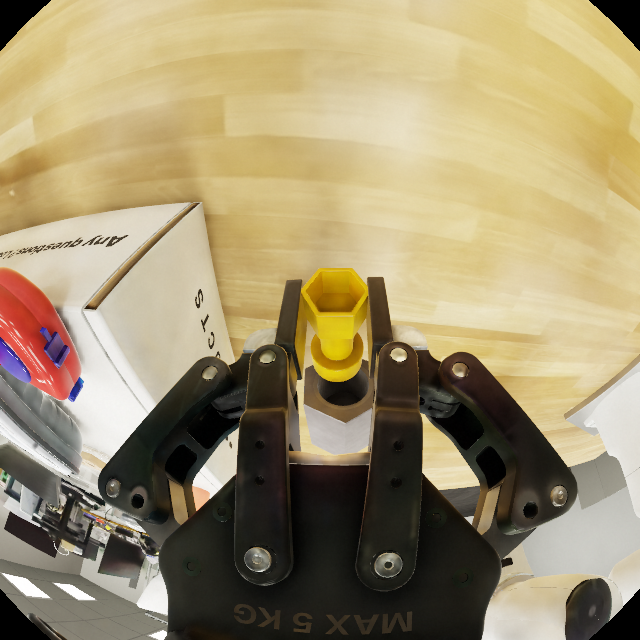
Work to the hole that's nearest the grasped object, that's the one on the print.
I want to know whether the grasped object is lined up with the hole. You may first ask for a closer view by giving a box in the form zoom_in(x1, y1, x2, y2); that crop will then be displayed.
zoom_in(230, 200, 480, 450)
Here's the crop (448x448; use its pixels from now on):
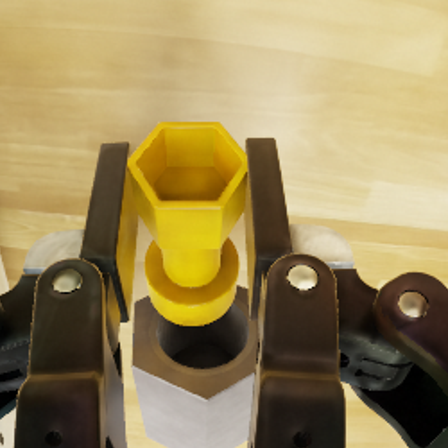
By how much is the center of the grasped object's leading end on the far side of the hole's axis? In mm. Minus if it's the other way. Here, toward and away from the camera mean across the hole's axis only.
13
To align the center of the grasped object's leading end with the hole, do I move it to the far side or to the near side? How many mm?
Near side, 13 mm
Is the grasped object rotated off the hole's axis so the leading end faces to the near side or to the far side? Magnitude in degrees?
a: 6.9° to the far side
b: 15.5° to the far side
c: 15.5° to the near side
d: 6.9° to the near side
b
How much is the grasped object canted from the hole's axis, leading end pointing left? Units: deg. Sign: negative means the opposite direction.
0.4
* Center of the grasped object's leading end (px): (192, 285)
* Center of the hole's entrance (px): (202, 329)
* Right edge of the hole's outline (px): (248, 328)
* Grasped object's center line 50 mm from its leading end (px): (190, 200)
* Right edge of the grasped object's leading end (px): (236, 285)
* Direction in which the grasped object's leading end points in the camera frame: [0.06, 0.54, 0.84]
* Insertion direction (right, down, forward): [0.06, 0.74, 0.66]
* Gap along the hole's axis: 7 mm
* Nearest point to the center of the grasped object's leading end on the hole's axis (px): (202, 316)
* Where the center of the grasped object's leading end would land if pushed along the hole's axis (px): (192, 299)
